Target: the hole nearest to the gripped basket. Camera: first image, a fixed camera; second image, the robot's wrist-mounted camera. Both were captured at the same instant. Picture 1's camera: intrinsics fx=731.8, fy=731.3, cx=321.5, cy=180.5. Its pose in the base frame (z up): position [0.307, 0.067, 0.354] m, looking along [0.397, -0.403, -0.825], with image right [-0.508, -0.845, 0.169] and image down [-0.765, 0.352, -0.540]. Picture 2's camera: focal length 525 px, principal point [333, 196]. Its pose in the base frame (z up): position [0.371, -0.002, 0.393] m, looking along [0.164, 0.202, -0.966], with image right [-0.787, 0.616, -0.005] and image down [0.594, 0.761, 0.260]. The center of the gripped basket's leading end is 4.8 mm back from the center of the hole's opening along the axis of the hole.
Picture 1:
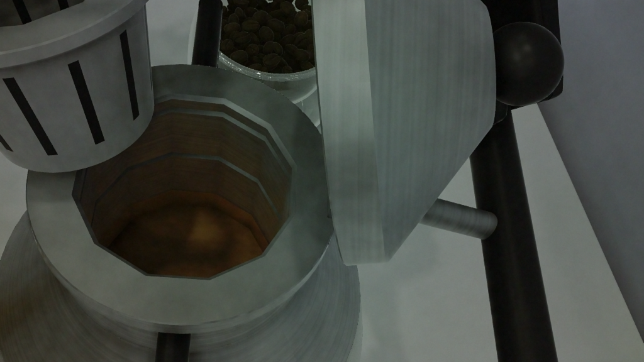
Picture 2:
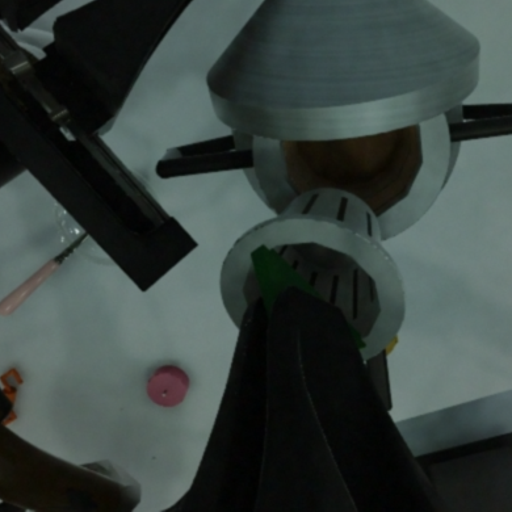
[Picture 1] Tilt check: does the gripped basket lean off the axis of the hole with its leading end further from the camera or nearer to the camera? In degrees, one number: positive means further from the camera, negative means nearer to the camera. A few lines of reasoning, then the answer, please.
Leading end at [76, 117]
20 mm back along its center line: [46, 42]
If it were straight, that would be at [65, 55]
The difference has a component of 16.0 px further from the camera
At about 3.78 px/mm, that's 16.0 / 3.78 = 4.2 mm
Its back end leans asin(4.2 / 20) = 12° that way, so its leading end points nearer to the camera
Answer: -12
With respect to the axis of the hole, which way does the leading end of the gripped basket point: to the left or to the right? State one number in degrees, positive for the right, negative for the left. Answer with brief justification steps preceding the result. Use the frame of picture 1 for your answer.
Leading end at [76, 117]
20 mm back along its center line: [46, 42]
If it were straight, that would be at [65, 55]
The difference has a component of 19.3 px to the left
At about 5.35 px/mm, that's 19.3 / 5.35 = 3.6 mm
Its back end leans asin(3.6 / 20) = 10° that way, so its leading end points to the right
Answer: 10
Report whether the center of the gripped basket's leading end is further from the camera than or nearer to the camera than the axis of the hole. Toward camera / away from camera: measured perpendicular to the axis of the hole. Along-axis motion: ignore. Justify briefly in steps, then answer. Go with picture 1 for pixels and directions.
Leading end at [76, 117], hole at [189, 179]
Gap along the axis ≈ 4.8 mm
Pushed straight in, it lands at [78, 130]
Its miss has a component of 56.2 px further from the camera
Scale that way ≈ 3.69 px/mm
Offset = 56.2 / 3.69 = 15.2 mm
Answer: Further
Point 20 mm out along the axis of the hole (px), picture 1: [191, 125]
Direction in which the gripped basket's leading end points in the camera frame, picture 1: [0.05, 0.68, 0.73]
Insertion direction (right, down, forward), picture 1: [-0.17, 0.54, 0.82]
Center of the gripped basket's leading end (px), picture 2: [330, 231]
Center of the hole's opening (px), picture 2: [351, 152]
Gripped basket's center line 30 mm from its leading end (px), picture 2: [315, 285]
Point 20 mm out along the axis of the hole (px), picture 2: [353, 164]
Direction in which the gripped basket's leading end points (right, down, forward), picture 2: [0.15, -0.48, 0.86]
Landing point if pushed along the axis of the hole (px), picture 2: [330, 226]
